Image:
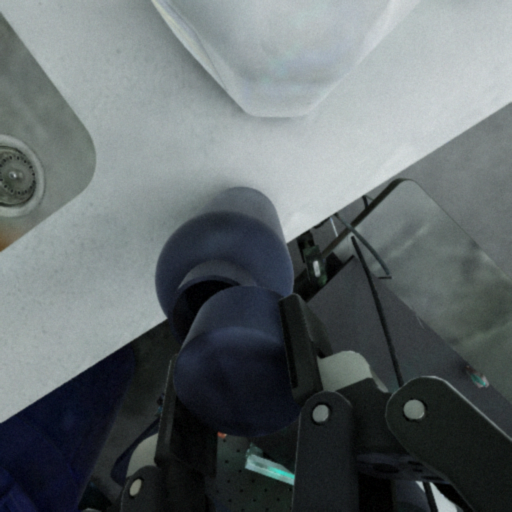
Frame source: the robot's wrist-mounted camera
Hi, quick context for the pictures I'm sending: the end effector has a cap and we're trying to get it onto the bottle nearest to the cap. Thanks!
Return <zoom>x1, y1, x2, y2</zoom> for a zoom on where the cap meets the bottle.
<zoom>140, 240, 390, 490</zoom>
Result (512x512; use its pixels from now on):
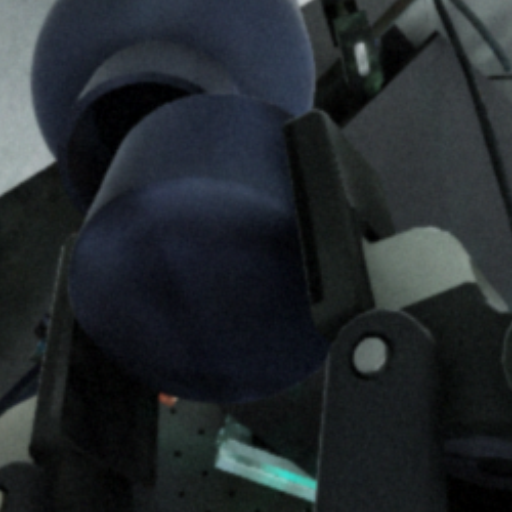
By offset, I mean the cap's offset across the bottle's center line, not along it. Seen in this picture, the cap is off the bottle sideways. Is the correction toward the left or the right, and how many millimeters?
Toward the left, 15.1 mm
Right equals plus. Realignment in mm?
-15.1 mm
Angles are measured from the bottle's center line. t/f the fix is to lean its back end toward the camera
true
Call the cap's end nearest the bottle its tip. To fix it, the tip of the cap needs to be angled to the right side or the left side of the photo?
It needs to be angled to the left side.
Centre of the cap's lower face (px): [226, 194]
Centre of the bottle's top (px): [150, 161]
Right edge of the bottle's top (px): [243, 176]
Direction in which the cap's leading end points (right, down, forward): [0.10, -0.38, 0.92]
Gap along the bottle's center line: 9.5 mm
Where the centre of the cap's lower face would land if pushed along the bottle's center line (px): [227, 171]
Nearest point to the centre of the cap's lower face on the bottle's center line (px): [143, 183]
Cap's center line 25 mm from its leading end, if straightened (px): [221, 274]
